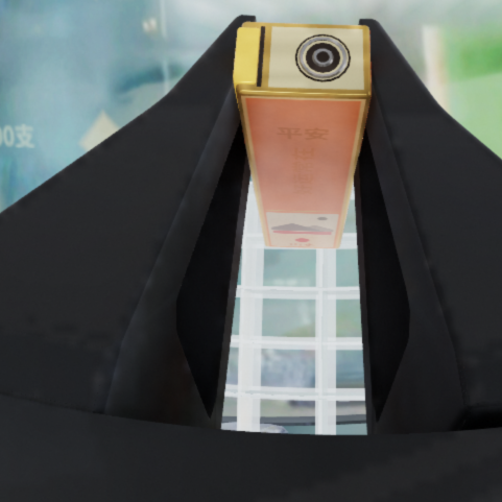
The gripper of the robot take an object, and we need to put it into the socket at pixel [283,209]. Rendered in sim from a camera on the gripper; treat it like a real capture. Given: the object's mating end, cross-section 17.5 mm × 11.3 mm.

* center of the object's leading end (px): (302, 226)
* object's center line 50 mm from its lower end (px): (303, 147)
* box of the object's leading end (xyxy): [264, 202, 340, 249]
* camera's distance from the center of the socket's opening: 17.9 cm
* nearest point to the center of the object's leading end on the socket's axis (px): (275, 199)
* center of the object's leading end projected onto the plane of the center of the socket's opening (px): (308, 234)
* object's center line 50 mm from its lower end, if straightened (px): (265, 173)
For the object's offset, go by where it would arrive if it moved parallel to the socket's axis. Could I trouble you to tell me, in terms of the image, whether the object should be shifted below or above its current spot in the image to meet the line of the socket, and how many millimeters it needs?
Above, 6.6 mm
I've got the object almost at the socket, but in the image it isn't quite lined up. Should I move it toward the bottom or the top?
top
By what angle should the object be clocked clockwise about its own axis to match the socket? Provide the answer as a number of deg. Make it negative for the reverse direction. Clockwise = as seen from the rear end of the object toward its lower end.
-1
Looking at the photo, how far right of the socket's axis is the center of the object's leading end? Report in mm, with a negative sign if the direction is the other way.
6.6
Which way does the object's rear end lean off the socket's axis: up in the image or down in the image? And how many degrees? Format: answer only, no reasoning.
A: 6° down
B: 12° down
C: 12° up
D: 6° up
D
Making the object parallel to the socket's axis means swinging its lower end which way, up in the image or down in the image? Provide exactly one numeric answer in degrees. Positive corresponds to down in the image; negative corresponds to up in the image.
-6
